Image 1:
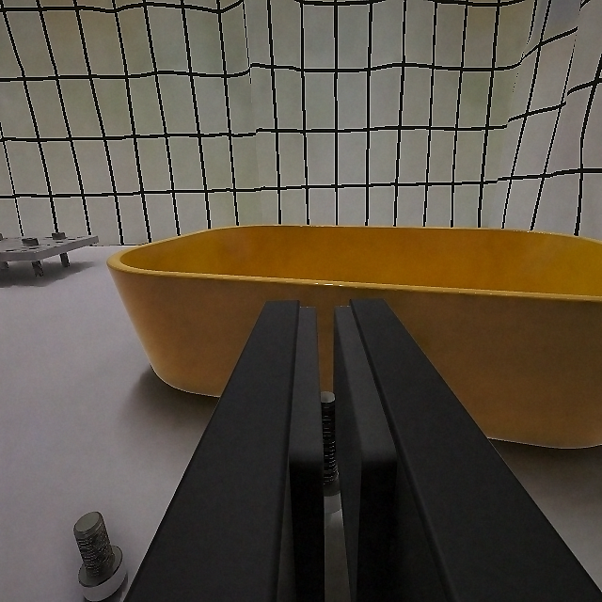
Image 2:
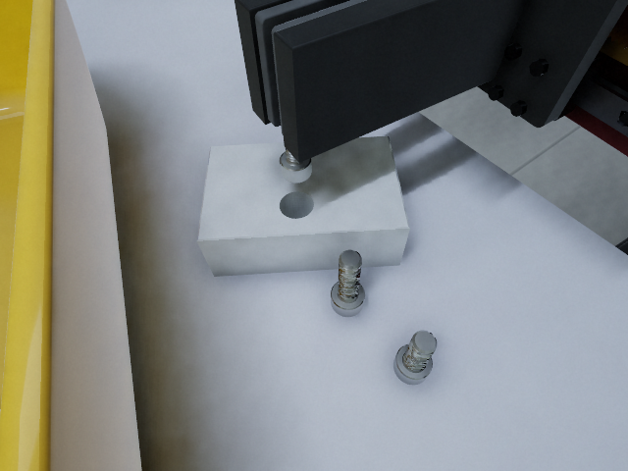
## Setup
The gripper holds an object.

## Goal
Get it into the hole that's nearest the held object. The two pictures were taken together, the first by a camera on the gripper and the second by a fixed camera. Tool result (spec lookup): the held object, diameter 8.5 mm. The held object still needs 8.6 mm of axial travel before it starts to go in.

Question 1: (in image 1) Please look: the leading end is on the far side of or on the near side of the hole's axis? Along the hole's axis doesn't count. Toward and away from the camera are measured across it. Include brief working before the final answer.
Image 1: leading end at (326, 497), hole at (310, 512)
Image 2: leading end at (296, 172), hole at (296, 204)
Let g be the gap along the axis, d the offset away from image 1's camera, and s the offset to the right in image 1
s ≈ 3.7 mm
In image 1 it looks 2.9 mm out along the axis: 0.61 g + 0.79 d - 0.03 s = 2.9
In image 2 it looks 9.0 mm out along the axis: 0.63 g - 0.32 d + 0.7 s = 9.0
Solving: g = 8.7 mm, d = -2.9 mm
Answer: near side
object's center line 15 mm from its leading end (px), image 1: (326, 442)
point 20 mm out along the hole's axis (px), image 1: (310, 445)
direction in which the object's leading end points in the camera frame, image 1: [0.03, 0.95, 0.32]
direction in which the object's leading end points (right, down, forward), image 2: [0.03, 0.55, 0.83]
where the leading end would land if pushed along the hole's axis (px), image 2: (298, 192)
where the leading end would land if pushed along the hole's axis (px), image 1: (326, 525)

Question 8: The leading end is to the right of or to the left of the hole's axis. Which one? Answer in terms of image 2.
right

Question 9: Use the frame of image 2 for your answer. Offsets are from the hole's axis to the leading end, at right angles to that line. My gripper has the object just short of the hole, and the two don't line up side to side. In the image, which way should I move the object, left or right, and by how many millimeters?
Left, 1.1 mm
